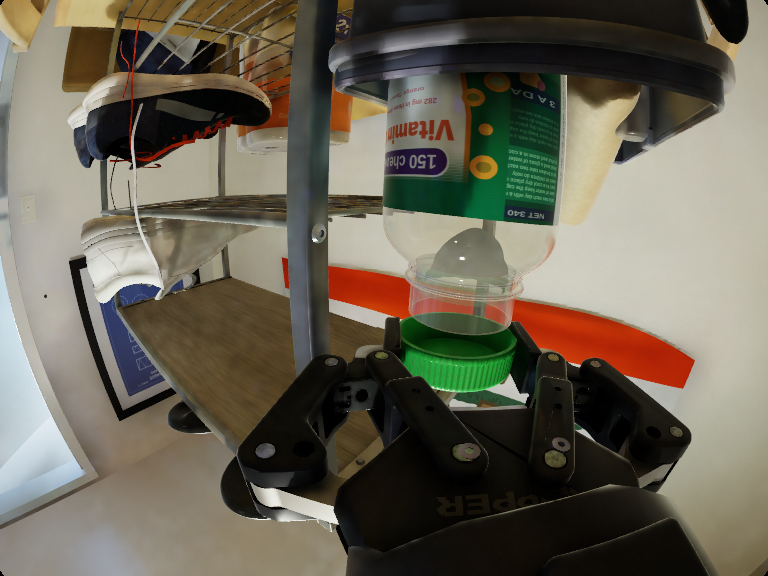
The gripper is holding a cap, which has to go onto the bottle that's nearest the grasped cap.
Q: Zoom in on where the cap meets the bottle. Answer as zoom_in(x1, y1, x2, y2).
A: zoom_in(380, 230, 560, 410)
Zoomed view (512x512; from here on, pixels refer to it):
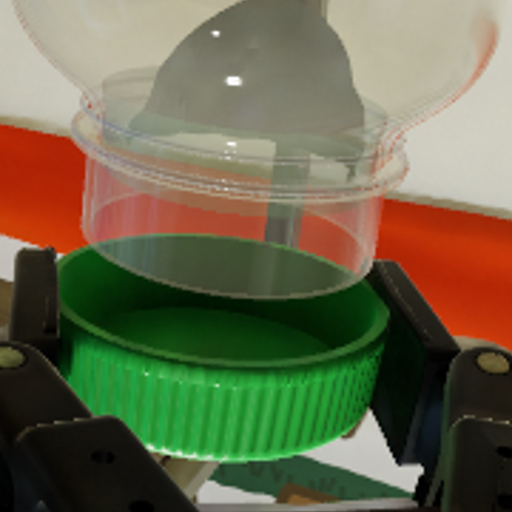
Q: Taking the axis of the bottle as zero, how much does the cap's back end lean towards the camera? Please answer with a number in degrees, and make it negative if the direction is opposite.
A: 2.9
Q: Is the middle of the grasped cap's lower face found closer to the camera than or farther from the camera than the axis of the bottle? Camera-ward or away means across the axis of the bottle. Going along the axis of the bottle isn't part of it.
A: Closer
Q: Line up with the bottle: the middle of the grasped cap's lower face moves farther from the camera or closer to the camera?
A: Farther
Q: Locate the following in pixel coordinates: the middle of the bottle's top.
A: (227, 237)
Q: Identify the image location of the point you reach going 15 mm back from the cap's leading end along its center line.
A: (208, 368)
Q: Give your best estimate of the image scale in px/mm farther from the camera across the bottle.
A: 2.1
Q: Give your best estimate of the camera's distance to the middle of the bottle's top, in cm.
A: 16.0 cm
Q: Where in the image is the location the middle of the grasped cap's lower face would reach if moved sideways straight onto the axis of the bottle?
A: (221, 280)
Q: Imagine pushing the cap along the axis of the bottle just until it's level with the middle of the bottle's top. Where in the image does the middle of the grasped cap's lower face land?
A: (223, 244)
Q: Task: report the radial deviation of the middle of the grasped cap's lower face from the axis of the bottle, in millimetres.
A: 3.8 mm
